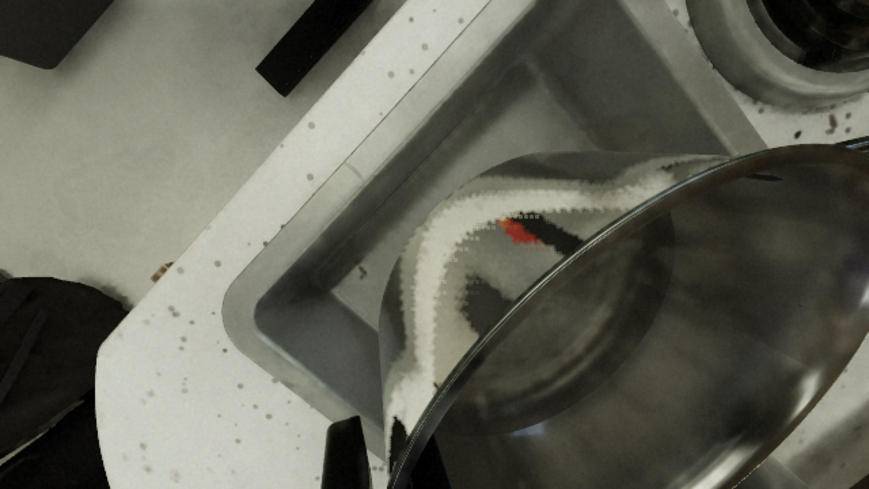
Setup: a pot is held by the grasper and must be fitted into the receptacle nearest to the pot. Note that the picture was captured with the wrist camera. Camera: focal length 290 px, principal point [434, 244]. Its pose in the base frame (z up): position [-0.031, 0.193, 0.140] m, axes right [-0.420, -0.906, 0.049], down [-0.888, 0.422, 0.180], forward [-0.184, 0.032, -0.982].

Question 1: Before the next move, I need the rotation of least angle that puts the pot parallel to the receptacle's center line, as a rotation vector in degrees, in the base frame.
[-7, 17, 0]
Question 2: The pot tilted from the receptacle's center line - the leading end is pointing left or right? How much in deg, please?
Left, 13.6°
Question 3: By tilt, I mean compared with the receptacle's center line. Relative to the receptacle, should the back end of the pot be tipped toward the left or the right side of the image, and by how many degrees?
Toward the left side, 13.6 degrees
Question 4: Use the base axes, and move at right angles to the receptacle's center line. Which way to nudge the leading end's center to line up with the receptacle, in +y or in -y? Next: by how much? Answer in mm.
-y, 7.3 mm
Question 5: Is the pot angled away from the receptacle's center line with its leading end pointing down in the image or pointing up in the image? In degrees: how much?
Up, 12.8°
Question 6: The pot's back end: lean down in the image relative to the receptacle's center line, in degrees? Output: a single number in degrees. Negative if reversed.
12.8
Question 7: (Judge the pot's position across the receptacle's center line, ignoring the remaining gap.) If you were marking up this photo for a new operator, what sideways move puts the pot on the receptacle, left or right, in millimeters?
Right, 5.5 mm
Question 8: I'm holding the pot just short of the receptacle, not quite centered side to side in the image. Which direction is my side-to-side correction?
Rightward.
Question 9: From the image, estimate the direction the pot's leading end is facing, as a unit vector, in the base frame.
[0.30, 0.12, -0.95]
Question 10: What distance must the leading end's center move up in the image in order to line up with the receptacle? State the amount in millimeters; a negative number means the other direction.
5.4
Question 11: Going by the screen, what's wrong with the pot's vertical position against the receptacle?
It's low
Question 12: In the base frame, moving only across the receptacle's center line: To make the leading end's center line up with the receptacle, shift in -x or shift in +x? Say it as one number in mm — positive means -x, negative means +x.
-2.6
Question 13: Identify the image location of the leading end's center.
[519, 297]
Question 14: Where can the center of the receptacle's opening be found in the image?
[513, 267]
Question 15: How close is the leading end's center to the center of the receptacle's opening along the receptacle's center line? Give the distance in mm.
26.2 mm
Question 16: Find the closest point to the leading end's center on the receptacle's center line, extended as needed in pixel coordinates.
[533, 284]
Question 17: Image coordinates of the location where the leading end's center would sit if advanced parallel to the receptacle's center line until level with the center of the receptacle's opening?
[502, 278]
